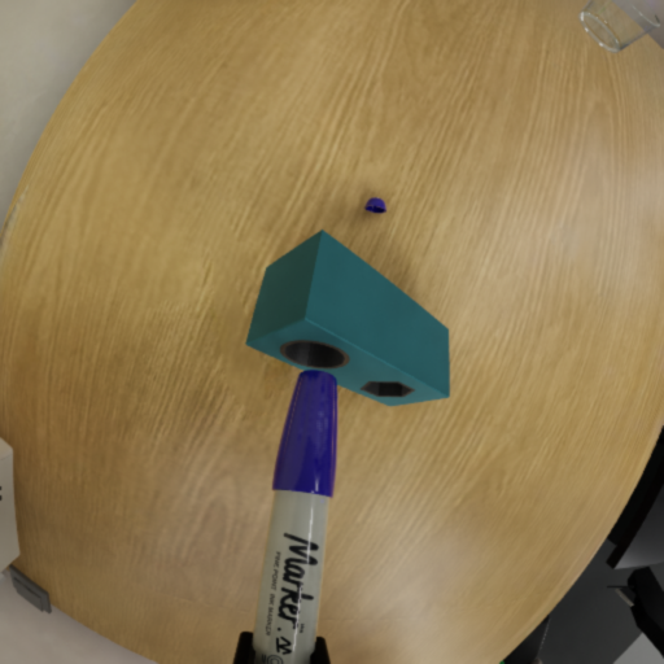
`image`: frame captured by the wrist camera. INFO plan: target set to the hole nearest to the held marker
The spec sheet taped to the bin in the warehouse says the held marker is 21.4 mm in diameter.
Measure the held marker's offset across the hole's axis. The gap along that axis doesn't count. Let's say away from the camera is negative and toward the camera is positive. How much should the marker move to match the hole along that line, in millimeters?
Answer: -5.8 mm
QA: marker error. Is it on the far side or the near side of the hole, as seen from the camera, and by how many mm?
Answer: Near side, 5.8 mm
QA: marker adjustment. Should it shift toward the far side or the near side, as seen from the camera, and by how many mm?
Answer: Far side, 5.8 mm
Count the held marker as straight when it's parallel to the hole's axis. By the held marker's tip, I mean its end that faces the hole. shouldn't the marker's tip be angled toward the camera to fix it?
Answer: yes
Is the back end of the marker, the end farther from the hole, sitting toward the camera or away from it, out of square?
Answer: Toward the camera
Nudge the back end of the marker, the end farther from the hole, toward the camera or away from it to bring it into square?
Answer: Away from it
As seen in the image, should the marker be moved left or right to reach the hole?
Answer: Left
